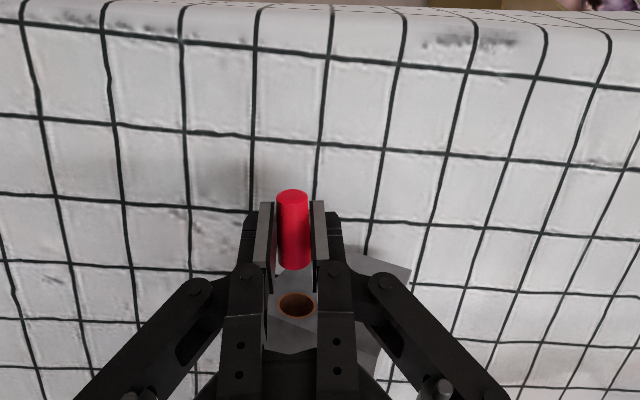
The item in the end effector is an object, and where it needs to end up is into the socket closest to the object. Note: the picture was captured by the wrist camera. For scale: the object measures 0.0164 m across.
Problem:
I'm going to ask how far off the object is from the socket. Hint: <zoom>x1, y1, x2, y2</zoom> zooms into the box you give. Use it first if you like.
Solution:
<zoom>190, 150, 410, 370</zoom>
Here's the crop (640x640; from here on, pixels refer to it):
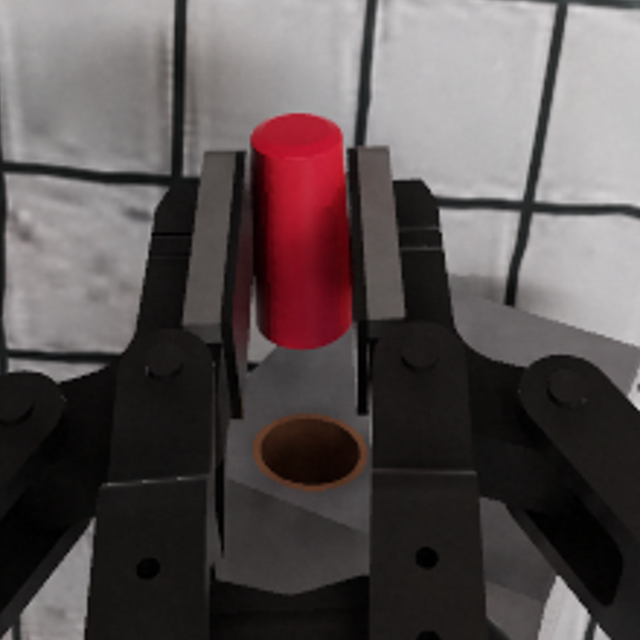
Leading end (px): (304, 319)
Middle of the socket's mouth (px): (310, 450)
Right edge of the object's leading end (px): (353, 319)
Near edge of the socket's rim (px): (307, 484)
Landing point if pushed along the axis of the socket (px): (295, 428)
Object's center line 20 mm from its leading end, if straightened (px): (312, 214)

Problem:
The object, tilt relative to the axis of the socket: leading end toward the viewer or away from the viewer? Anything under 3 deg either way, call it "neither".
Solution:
Away

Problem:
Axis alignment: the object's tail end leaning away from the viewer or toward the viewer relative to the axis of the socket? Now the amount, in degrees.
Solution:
6.5 deg toward

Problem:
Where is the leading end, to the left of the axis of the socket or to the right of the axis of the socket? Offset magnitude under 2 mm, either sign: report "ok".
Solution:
Left

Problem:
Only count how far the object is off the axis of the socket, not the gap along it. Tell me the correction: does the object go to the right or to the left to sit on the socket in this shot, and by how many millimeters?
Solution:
To the right, 2.9 millimeters

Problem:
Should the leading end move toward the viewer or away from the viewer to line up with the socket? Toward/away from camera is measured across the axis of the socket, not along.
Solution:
Toward

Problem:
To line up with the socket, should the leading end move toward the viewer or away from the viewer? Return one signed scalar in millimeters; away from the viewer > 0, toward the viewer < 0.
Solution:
-5.5

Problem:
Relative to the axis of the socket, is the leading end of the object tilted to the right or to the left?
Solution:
Right
